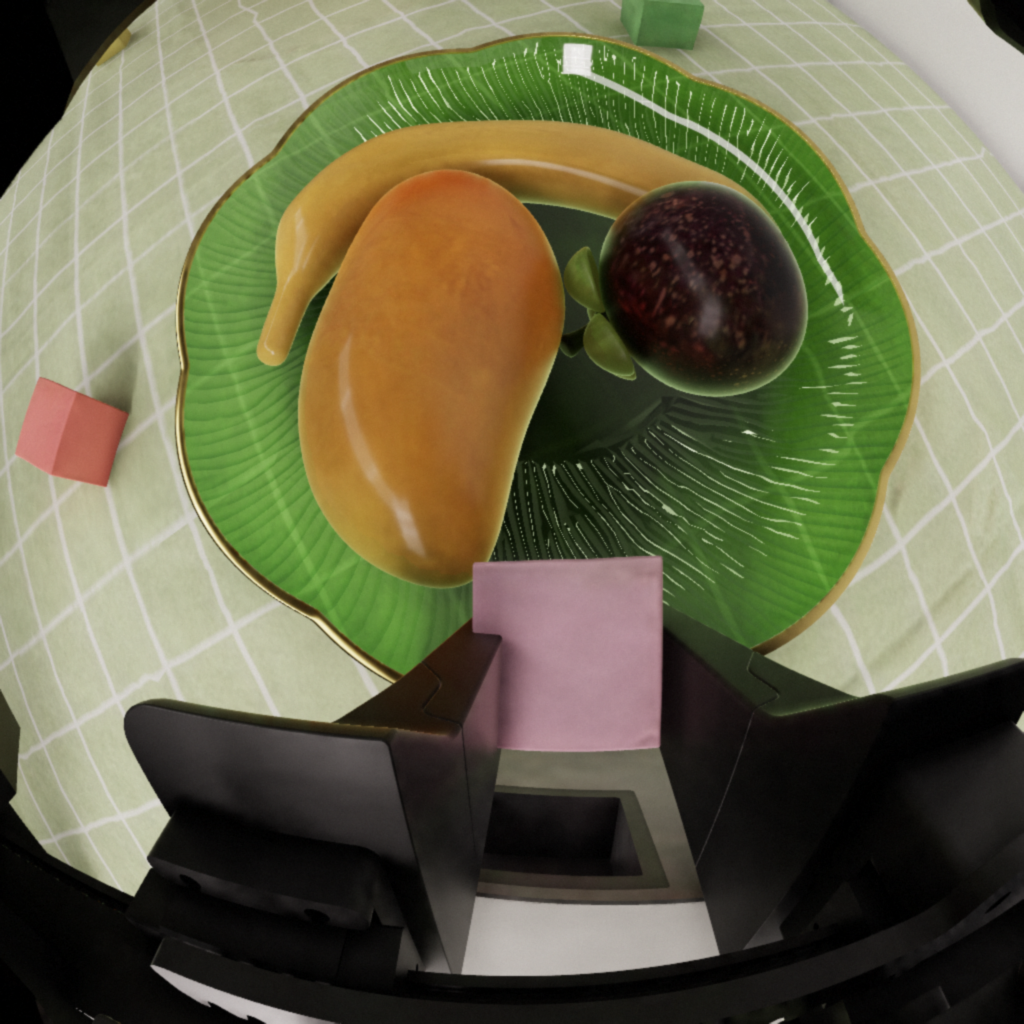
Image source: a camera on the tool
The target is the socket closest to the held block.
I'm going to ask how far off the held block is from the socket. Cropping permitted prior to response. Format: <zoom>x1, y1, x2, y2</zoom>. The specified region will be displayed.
<zoom>340, 550, 800, 1010</zoom>
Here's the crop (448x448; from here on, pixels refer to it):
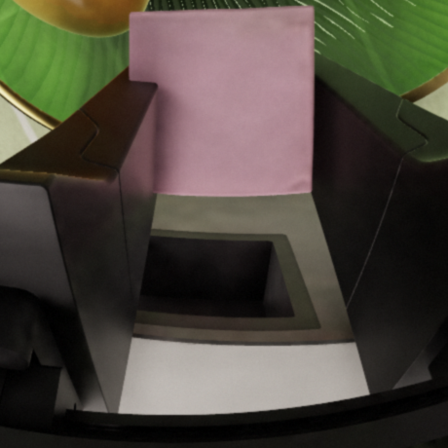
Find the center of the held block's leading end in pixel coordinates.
[229, 172]
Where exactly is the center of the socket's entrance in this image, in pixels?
[204, 271]
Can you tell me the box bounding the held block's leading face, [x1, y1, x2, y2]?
[129, 152, 312, 197]
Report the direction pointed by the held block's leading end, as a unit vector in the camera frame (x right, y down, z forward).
[0.02, 0.99, -0.15]
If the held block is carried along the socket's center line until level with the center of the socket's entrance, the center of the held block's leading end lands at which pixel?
[218, 267]
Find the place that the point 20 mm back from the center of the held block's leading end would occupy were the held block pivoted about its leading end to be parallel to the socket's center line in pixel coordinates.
[237, 80]
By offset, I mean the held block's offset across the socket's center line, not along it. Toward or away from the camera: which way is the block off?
Away from the camera
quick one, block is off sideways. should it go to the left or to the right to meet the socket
to the left
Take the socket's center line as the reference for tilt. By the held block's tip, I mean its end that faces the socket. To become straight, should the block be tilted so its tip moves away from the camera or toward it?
It should be tilted so its tip moves away from the camera.
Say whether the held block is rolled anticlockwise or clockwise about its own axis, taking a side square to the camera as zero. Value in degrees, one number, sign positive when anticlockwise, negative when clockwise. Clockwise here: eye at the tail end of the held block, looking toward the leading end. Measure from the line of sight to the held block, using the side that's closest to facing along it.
-6.4
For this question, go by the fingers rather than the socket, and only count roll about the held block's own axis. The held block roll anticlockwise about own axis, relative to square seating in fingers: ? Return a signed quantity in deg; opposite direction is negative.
-12.3
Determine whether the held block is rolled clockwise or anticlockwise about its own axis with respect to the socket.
Clockwise
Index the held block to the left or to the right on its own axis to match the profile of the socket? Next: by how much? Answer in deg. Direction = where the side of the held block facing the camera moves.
9.4° right
